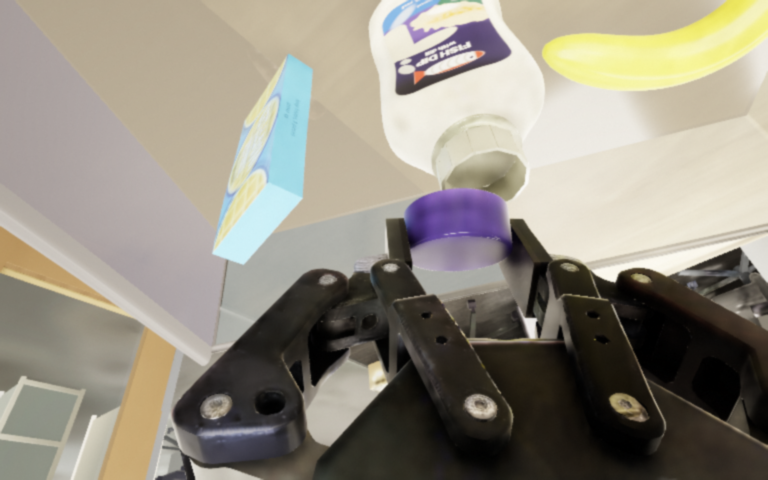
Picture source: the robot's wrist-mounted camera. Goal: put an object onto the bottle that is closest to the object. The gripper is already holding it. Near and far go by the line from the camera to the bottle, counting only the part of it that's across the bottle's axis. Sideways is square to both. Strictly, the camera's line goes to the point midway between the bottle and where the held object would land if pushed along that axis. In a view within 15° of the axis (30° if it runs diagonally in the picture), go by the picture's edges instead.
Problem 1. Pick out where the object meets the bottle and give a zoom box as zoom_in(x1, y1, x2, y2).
zoom_in(260, 40, 550, 330)
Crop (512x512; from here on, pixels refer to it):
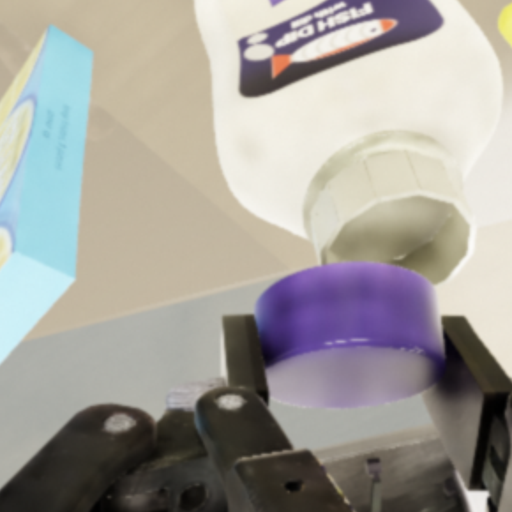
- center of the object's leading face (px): [342, 306]
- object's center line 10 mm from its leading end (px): [345, 347]
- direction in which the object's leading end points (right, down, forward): [-0.01, -0.93, 0.37]
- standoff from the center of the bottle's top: 12.9 mm
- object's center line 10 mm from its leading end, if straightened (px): [351, 340]
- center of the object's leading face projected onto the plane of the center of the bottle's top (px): [332, 265]

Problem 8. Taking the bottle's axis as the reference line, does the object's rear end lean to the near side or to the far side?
far side

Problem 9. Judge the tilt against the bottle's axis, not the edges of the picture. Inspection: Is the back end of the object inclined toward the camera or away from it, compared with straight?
The back end is inclined 15° away from the camera.

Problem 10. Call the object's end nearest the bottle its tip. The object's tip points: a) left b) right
b

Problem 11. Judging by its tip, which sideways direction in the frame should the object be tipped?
Left
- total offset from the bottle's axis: 15.2 mm
